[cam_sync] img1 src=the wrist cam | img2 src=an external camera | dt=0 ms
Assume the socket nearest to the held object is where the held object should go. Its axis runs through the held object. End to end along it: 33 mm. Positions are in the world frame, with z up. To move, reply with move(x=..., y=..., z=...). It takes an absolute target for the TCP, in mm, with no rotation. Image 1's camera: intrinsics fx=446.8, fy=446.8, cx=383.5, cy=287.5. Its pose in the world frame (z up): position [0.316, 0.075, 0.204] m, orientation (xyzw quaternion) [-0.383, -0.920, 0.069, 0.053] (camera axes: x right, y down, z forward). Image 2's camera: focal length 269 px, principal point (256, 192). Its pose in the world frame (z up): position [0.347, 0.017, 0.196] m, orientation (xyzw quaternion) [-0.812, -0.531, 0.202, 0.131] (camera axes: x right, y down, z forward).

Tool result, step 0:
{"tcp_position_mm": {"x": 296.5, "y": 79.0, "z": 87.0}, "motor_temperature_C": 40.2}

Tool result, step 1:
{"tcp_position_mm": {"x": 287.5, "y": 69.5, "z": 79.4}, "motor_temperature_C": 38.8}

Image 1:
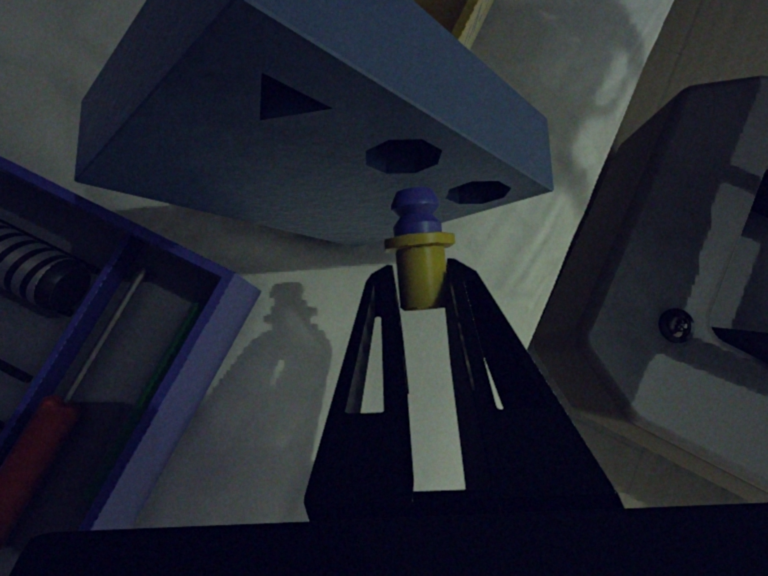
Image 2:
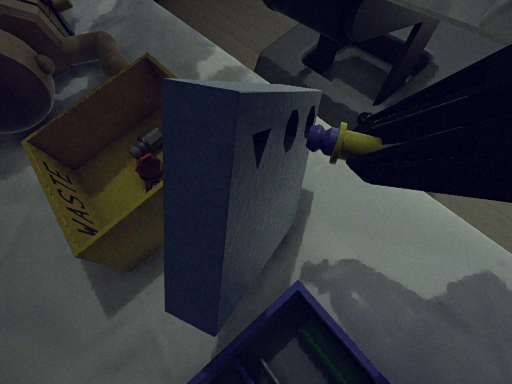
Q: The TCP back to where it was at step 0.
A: move(x=296.5, y=79.0, z=87.0)
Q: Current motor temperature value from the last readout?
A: 38.8 C
